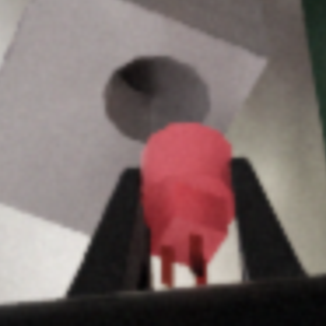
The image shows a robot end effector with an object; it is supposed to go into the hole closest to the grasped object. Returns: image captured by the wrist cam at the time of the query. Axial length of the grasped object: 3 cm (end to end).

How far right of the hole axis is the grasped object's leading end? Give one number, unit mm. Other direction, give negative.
+6.6
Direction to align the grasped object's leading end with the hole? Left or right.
Left
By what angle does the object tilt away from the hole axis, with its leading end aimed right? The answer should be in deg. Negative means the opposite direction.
-2
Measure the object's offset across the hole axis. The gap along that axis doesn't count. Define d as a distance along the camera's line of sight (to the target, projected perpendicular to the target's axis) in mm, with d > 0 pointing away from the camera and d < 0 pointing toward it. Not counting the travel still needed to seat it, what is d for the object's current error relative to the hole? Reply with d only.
3.0
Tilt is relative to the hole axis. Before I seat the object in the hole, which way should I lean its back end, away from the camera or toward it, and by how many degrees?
Toward the camera, by 4 degrees.
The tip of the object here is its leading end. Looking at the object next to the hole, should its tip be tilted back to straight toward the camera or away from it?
Its tip should be tilted back away from the camera.
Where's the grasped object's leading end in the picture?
(187, 155)
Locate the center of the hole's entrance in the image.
(156, 101)
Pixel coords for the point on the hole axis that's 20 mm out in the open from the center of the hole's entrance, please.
(151, 166)
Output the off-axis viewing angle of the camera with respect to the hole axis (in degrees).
35 degrees
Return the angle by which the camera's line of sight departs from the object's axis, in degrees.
42 degrees
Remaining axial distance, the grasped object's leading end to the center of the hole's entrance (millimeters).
12.4 mm
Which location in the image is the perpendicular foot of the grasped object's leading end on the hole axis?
(153, 140)
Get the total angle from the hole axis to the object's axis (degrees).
4 degrees
